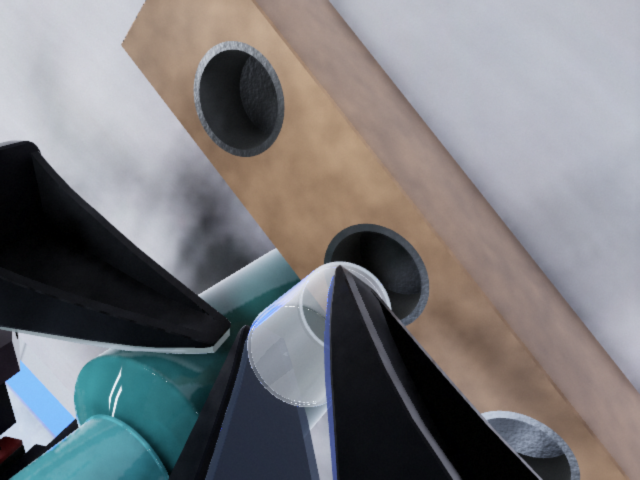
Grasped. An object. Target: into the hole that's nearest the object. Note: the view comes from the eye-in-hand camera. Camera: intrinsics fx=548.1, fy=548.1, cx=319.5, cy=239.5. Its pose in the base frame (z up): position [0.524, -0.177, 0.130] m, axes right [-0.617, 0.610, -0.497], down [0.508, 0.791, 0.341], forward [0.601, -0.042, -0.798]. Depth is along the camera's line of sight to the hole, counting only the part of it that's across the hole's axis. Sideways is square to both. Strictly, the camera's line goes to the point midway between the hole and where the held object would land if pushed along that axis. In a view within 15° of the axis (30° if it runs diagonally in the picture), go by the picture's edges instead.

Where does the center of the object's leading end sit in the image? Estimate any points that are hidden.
(344, 308)

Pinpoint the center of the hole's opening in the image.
(373, 278)

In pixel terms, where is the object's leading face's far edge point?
(314, 337)

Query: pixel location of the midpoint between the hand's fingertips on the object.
(311, 311)

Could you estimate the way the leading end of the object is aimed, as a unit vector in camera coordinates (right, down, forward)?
[0.37, -0.22, 0.90]

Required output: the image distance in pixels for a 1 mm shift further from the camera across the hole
3.7

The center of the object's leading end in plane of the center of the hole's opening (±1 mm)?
no

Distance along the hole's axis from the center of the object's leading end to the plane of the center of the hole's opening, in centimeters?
0.83 cm

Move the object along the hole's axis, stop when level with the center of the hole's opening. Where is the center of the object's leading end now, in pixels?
(361, 292)

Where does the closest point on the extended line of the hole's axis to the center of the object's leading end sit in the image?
(357, 294)

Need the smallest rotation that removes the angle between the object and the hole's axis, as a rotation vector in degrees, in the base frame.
[-1, 12, 0]

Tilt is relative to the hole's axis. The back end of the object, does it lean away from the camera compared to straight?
No

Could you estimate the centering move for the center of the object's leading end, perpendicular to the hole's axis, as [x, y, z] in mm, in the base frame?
[-5.1, -1.0, 0.0]

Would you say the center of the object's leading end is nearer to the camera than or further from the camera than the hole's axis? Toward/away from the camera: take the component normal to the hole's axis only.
further

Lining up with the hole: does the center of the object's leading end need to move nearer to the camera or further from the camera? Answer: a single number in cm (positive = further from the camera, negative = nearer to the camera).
-0.51

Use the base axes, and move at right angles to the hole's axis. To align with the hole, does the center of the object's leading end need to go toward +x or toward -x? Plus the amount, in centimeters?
-x, 0.51 cm

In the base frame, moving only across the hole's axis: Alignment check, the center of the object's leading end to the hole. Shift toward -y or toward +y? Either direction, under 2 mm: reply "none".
none

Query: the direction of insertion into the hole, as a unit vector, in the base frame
[0.00, 0.00, -1.00]

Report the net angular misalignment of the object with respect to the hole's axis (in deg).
12°
